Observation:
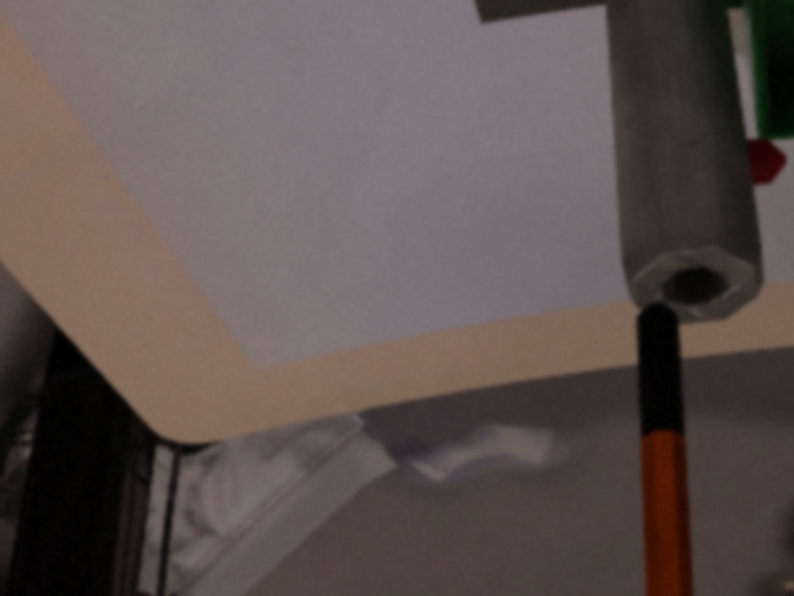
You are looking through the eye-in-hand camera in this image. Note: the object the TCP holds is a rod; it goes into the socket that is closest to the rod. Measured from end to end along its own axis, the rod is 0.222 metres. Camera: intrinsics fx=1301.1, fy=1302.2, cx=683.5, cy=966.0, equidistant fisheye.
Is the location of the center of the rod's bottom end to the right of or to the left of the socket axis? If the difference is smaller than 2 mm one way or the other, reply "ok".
Left

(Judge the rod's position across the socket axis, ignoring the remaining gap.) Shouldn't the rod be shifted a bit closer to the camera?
No

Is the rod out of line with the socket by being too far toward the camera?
Yes

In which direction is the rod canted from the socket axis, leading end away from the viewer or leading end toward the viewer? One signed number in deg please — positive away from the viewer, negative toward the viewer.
1
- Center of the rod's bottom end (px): [656, 308]
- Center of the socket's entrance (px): [695, 288]
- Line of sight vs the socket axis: 51°
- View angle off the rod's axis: 51°
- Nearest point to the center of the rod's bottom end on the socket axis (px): [698, 319]
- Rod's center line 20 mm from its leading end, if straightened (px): [664, 404]
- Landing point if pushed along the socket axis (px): [654, 277]
